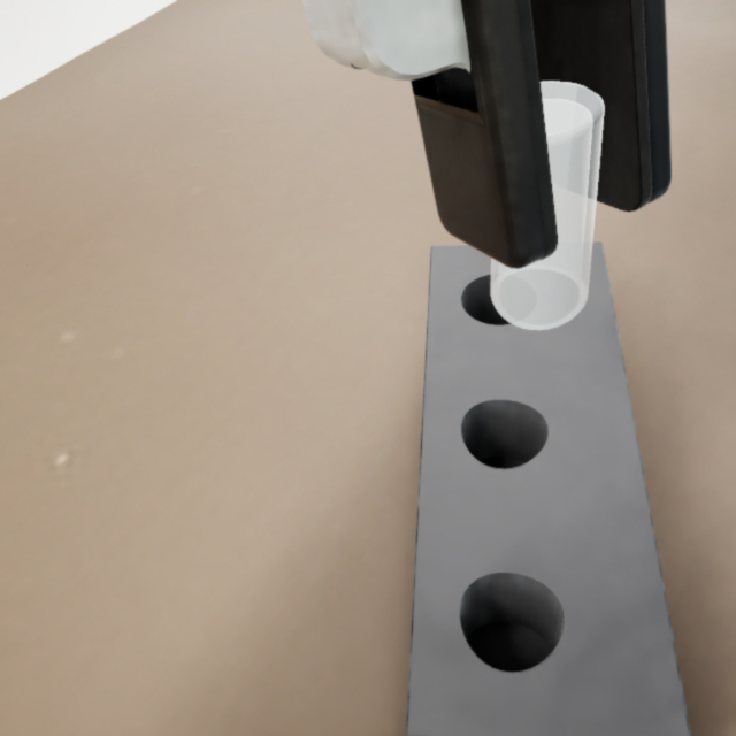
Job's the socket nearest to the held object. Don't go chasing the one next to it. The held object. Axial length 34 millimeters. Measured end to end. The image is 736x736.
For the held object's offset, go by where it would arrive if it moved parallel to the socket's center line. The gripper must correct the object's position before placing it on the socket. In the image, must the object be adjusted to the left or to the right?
To the left
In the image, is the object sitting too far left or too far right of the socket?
Right
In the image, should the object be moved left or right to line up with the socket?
Left
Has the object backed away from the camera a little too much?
No
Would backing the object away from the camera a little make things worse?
No
